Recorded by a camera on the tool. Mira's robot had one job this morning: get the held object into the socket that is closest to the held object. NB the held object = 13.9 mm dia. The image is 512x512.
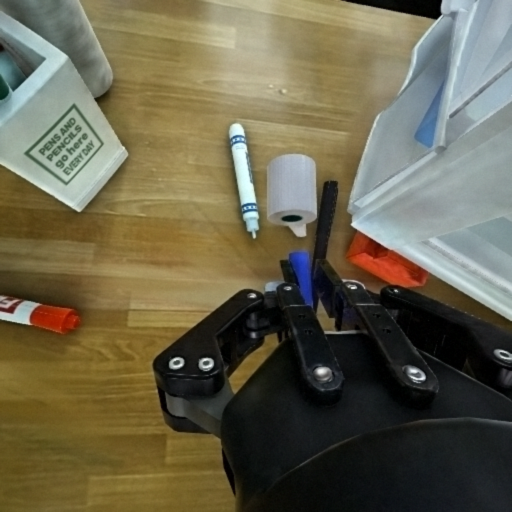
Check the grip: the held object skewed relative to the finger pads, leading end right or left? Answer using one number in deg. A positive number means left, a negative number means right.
1

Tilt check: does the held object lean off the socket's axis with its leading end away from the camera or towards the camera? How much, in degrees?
Away, 1°

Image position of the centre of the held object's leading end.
(298, 253)

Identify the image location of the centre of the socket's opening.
(291, 218)

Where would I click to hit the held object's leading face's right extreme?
(308, 252)

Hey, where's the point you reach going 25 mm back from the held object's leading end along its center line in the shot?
(301, 289)

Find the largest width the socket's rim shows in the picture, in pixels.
20 px

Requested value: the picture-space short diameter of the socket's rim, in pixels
6 px

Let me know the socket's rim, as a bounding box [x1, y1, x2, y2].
[281, 215, 301, 221]

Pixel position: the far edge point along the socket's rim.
(291, 221)

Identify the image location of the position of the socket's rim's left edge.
(281, 219)

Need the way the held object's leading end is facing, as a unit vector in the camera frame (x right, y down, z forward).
[-0.04, -0.98, 0.20]

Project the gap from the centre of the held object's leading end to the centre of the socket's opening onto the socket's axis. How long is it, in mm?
27.5 mm

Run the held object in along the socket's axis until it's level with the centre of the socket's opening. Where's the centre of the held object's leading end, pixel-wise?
(297, 215)

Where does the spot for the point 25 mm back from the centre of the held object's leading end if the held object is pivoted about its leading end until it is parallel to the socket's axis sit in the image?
(299, 290)
